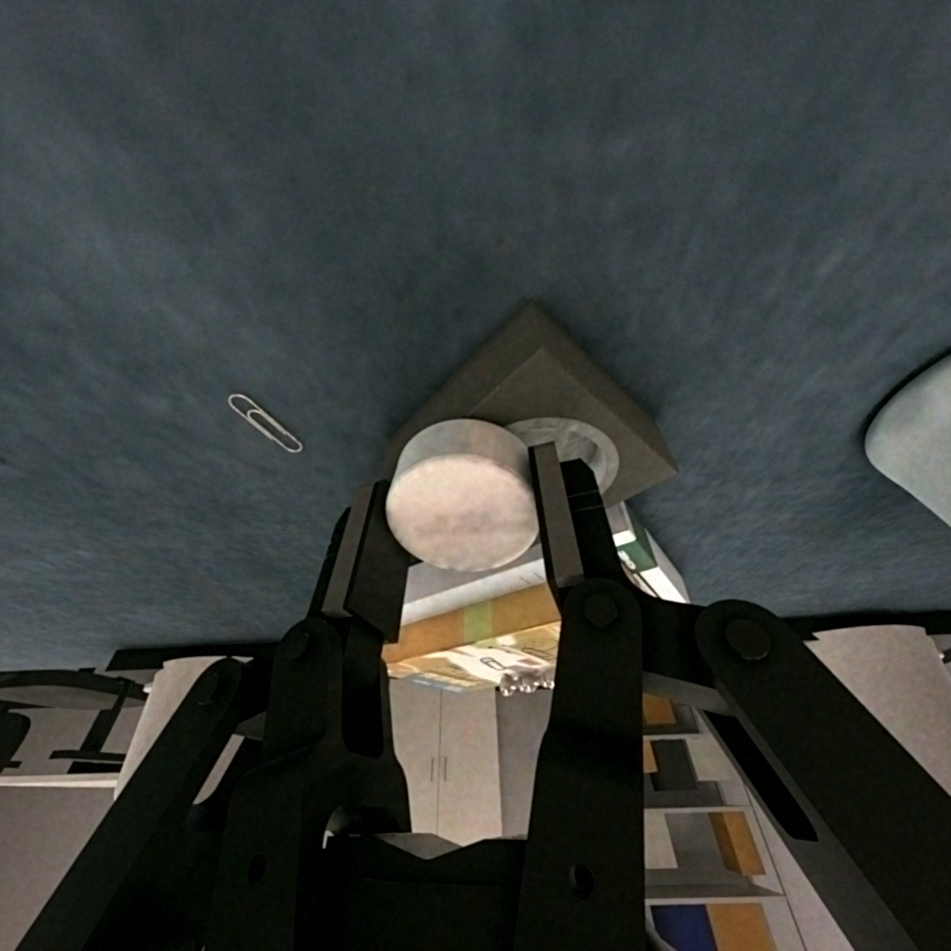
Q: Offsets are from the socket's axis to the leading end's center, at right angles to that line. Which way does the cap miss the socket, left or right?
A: left
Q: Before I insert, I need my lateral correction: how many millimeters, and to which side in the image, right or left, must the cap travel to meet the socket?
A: 20.9 mm, right
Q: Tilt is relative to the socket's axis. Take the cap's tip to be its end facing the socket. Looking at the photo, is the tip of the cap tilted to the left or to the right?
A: To the right.
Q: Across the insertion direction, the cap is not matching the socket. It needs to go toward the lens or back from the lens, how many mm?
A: Back from the lens, 8.3 mm.
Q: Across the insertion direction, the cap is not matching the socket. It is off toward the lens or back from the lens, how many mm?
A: Toward the lens, 8.3 mm.
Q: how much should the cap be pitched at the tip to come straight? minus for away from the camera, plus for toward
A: +14°
